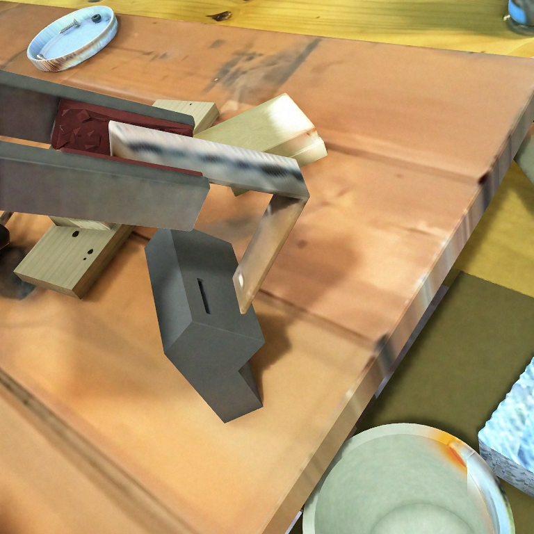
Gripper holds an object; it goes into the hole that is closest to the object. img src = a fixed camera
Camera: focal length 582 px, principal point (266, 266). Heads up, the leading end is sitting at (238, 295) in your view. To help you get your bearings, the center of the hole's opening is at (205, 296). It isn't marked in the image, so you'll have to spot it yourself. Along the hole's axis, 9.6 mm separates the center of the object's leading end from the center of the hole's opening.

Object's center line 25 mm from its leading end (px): (262, 254)
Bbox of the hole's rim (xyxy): [196, 277, 214, 315]
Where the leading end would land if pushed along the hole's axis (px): (224, 311)
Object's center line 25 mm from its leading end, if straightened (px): (275, 253)
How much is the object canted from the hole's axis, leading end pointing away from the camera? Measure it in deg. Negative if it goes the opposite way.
15
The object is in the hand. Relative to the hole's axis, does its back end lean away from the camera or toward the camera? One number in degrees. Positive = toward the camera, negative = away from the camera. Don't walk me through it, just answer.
15
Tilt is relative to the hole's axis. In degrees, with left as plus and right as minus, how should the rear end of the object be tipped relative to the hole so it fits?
-9°
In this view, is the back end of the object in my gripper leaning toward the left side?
Yes
